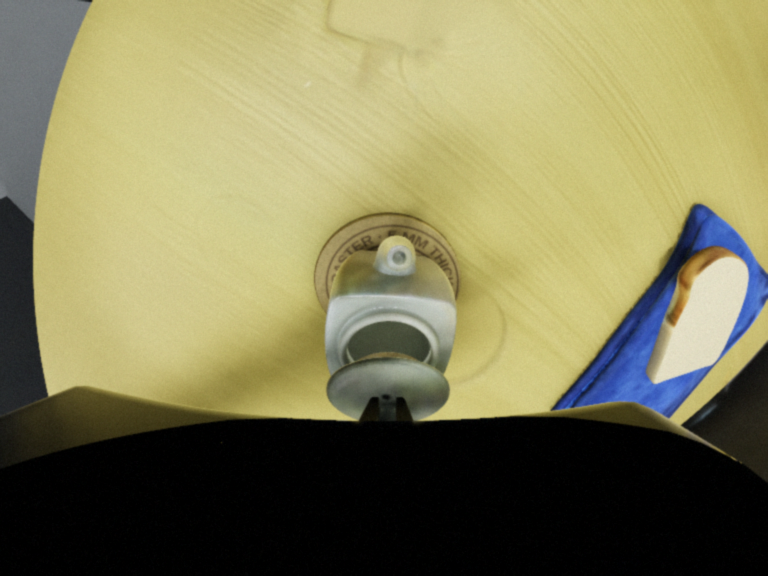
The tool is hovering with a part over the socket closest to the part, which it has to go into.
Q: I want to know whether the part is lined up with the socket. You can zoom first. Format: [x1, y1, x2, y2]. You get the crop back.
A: [320, 260, 470, 410]
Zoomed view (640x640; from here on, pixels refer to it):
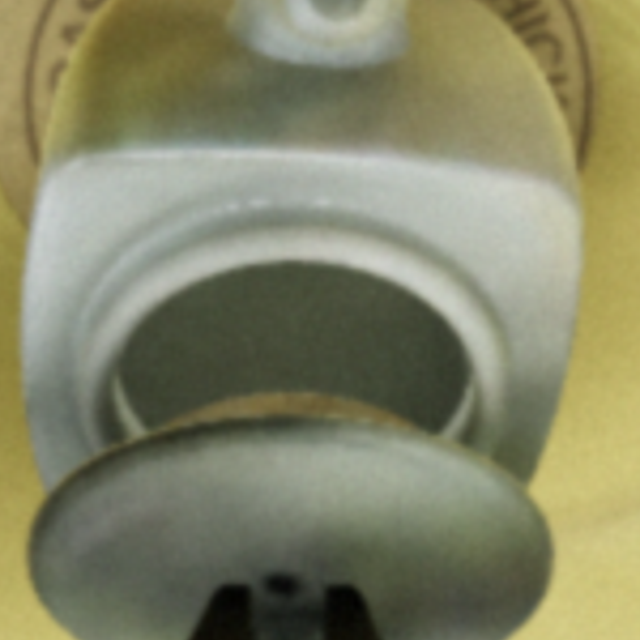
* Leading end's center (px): [291, 492]
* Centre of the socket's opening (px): [295, 412]
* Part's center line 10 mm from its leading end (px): [290, 569]
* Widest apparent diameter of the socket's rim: 370 px
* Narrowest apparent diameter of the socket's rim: 270 px
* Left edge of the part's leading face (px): [124, 489]
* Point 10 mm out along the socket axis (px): [294, 476]
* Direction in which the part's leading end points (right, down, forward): [0.02, -0.66, 0.75]
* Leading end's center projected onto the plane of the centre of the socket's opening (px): [291, 454]
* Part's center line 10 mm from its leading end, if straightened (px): [290, 559]

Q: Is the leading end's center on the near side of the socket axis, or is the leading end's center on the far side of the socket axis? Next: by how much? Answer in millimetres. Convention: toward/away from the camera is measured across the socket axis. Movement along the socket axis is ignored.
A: 6.6 mm to the far side

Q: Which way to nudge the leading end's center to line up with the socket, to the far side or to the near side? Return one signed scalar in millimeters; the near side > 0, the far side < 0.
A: 6.6

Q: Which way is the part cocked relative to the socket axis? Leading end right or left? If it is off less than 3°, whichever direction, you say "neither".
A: neither

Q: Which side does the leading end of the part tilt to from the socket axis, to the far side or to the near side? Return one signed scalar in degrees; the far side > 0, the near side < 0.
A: -10

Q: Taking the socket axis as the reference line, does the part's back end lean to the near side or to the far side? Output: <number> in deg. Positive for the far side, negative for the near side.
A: 10
